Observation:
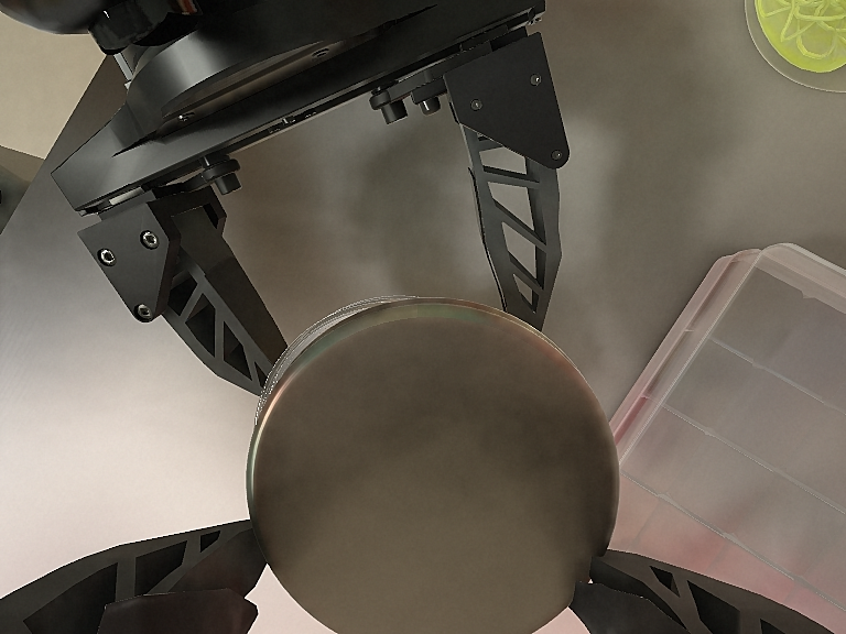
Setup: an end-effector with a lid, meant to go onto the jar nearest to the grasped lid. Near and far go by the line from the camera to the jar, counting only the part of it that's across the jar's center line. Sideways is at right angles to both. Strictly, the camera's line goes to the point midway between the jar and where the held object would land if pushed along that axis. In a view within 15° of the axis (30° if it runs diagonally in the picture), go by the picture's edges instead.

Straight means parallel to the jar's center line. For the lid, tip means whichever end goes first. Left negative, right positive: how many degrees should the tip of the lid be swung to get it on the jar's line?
10°

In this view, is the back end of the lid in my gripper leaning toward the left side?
No

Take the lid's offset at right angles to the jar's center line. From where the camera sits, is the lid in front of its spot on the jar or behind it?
in front

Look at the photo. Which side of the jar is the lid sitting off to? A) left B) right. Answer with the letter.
B

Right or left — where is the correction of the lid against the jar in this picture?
Left
